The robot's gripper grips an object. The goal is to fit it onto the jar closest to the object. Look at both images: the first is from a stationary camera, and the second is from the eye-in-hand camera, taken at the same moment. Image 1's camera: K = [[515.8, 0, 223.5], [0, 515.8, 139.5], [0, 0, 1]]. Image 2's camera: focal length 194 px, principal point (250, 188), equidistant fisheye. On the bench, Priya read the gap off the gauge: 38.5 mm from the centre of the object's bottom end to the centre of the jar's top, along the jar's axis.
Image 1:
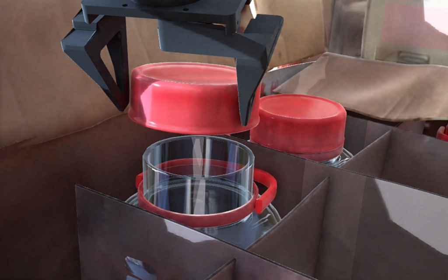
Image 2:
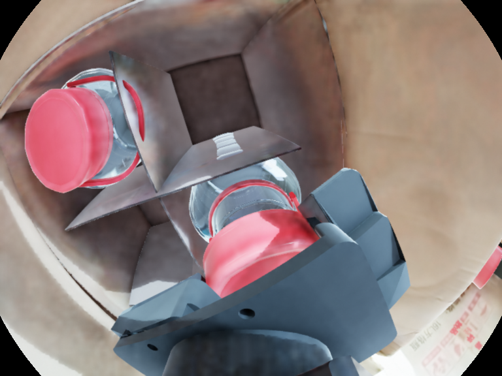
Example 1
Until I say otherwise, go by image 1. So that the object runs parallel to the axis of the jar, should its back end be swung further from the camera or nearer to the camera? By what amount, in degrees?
3 degrees nearer
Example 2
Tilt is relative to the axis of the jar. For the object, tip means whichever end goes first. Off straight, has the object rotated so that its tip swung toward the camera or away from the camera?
Toward the camera
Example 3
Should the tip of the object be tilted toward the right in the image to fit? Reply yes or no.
yes
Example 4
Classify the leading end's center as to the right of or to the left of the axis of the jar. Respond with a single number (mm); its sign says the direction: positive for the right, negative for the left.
-4.6
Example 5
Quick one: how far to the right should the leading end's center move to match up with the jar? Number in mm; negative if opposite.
4.6
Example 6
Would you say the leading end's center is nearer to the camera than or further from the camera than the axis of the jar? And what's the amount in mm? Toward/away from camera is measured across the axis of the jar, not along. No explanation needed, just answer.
9.4 mm nearer
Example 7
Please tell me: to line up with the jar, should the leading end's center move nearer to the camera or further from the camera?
further
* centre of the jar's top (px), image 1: (199, 154)
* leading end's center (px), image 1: (194, 115)
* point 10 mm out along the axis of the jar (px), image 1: (199, 143)
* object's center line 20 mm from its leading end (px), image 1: (195, 92)
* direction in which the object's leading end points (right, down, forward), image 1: [-0.07, 0.95, 0.30]
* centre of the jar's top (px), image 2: (259, 240)
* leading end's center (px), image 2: (264, 258)
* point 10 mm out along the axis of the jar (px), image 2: (261, 245)
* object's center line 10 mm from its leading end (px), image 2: (267, 267)
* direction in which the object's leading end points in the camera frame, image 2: [-0.22, -0.46, 0.86]
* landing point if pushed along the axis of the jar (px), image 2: (255, 233)
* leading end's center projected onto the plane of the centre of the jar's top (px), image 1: (193, 158)
